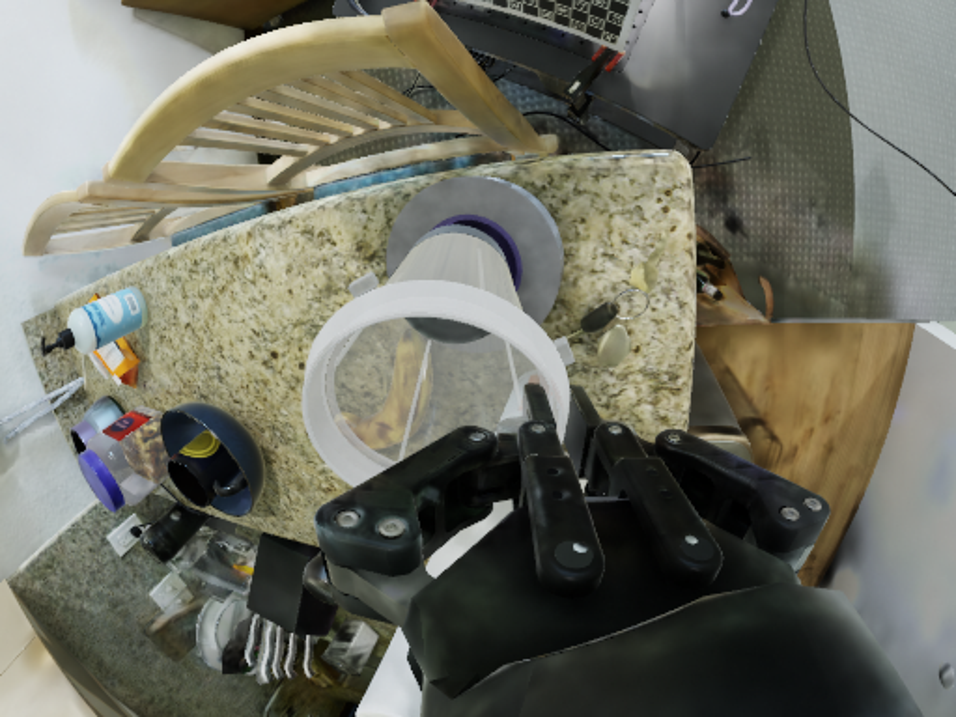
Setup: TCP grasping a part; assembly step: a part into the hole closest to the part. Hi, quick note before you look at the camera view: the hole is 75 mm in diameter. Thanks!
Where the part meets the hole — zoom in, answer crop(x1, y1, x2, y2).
crop(80, 60, 570, 550)
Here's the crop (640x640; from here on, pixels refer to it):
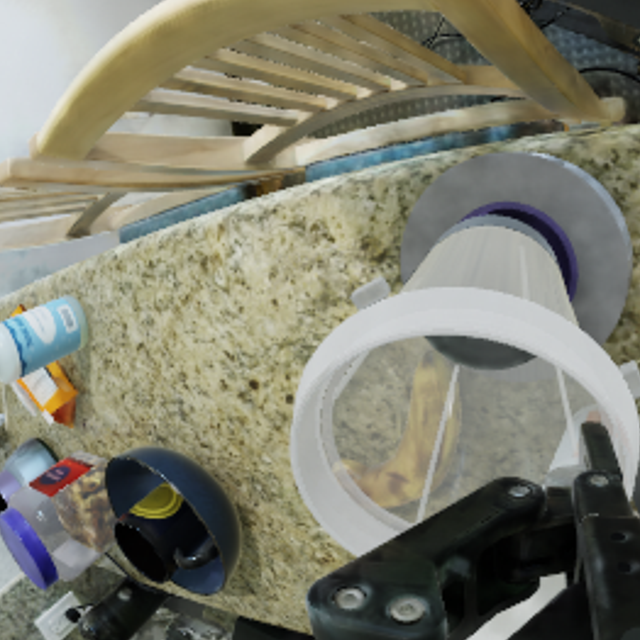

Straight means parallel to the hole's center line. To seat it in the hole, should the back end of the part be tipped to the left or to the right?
left

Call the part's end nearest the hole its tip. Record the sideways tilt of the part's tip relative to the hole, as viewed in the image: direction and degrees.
Left, 14.1°

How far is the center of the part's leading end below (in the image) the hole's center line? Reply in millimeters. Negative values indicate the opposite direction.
-3.5

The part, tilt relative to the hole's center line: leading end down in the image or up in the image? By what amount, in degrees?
Up, 7.8 degrees

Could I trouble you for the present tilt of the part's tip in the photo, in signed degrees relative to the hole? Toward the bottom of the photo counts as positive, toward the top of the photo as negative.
-7.8°
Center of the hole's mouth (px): (507, 271)
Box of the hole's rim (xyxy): [448, 208, 570, 332]
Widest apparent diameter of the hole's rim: 127 px
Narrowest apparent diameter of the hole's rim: 119 px
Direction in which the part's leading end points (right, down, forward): [0.01, -0.53, 0.85]

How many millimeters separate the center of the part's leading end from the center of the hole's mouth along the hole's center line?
Hard to tell at this size: about 16 to 49 mm. A closer look would settle it.
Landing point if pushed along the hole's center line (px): (511, 266)
